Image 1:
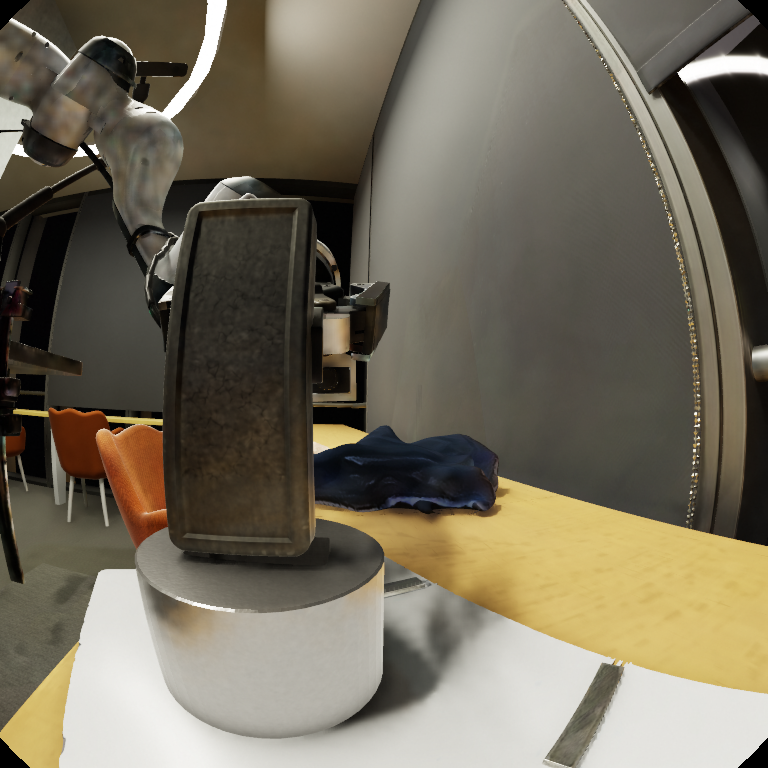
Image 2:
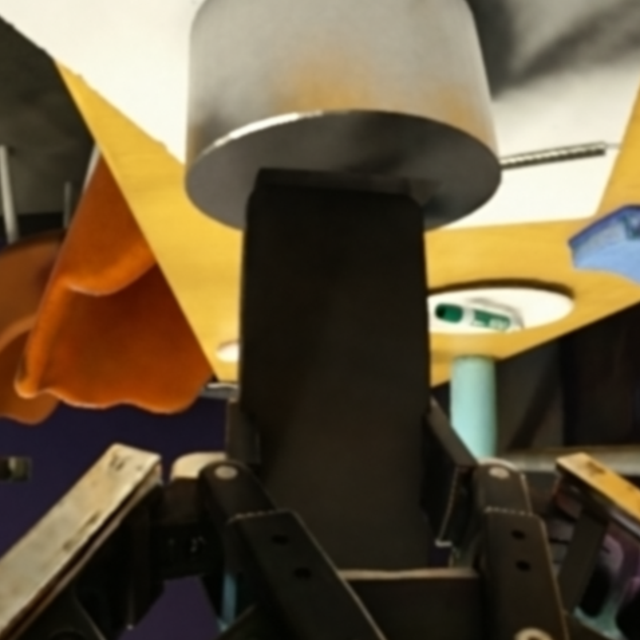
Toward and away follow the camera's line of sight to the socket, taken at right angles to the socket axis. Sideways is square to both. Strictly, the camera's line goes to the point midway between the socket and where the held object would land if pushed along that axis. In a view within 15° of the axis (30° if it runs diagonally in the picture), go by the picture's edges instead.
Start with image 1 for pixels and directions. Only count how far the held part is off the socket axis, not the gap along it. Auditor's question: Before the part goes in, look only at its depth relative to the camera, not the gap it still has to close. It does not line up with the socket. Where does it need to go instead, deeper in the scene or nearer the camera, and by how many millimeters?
Deeper in the scene, 3.9 mm

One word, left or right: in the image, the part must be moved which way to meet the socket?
right

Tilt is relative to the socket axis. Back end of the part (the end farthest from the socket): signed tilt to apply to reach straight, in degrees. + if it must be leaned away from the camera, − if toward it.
-2°

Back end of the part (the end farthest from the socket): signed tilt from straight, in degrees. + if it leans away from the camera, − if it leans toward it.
2°
